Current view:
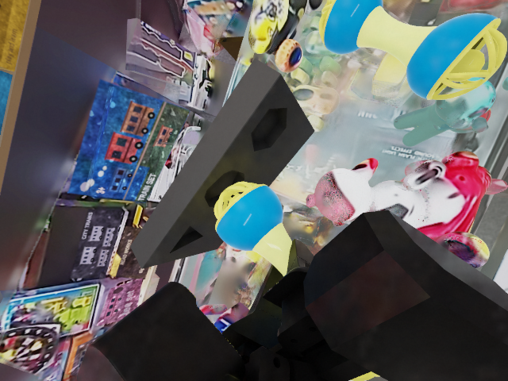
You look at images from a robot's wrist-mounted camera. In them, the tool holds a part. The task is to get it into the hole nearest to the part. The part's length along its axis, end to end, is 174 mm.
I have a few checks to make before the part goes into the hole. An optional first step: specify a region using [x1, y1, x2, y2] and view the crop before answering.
[120, 110, 300, 290]
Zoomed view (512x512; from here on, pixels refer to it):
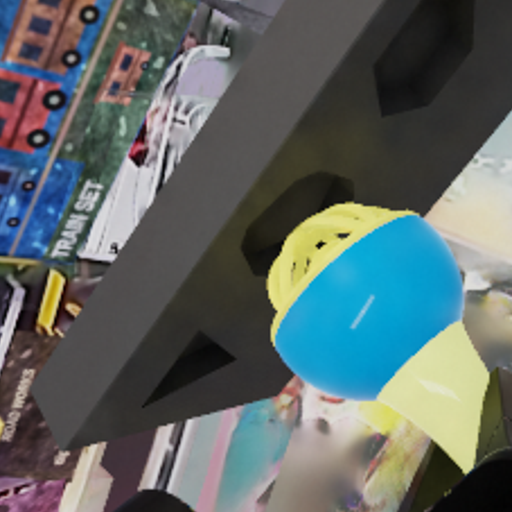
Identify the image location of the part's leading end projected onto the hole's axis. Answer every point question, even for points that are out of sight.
[318, 246]
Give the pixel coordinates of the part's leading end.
[305, 231]
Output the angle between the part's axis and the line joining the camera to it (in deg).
66°
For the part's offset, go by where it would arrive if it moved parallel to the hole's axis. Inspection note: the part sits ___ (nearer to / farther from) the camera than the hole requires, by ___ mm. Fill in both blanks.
Nearer to, 14.8 mm
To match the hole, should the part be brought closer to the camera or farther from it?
Farther
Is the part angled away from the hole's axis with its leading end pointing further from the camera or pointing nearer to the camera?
nearer
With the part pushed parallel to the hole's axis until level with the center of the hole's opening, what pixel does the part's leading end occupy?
[285, 209]
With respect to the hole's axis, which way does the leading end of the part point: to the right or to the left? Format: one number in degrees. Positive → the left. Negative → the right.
0
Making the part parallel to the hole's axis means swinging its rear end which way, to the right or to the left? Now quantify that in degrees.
0°
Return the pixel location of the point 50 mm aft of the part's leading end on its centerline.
[403, 341]
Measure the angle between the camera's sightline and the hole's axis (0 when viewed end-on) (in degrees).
60°
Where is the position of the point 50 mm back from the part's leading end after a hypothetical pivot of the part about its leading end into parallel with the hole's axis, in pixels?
[401, 339]
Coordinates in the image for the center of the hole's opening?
[300, 225]
